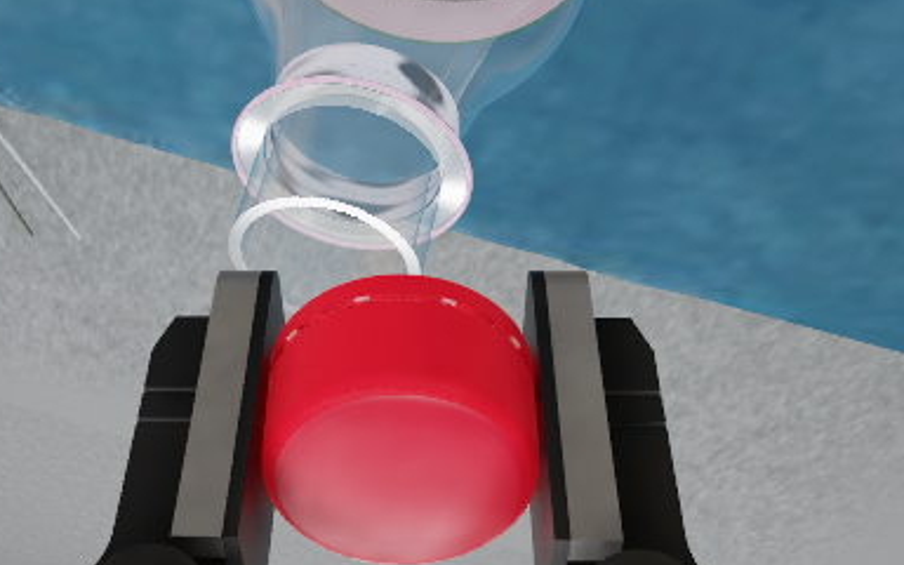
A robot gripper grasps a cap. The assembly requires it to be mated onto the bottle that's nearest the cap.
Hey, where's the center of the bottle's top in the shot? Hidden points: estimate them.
[323, 264]
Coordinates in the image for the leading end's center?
[401, 373]
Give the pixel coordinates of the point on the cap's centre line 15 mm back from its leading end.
[400, 471]
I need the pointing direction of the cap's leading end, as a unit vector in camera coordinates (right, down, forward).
[0.02, -0.60, 0.80]
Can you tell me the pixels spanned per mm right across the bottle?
7.9
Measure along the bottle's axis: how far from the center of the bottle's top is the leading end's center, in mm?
14.4 mm
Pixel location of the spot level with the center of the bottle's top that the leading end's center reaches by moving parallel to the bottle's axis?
[421, 278]
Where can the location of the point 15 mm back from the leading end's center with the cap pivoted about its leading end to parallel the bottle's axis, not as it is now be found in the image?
[376, 486]
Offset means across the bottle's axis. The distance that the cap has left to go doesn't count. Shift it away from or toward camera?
Away
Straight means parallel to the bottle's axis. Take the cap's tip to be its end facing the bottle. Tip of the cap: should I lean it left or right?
Right.
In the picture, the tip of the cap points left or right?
left
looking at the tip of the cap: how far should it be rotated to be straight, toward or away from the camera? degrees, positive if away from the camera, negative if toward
-14°
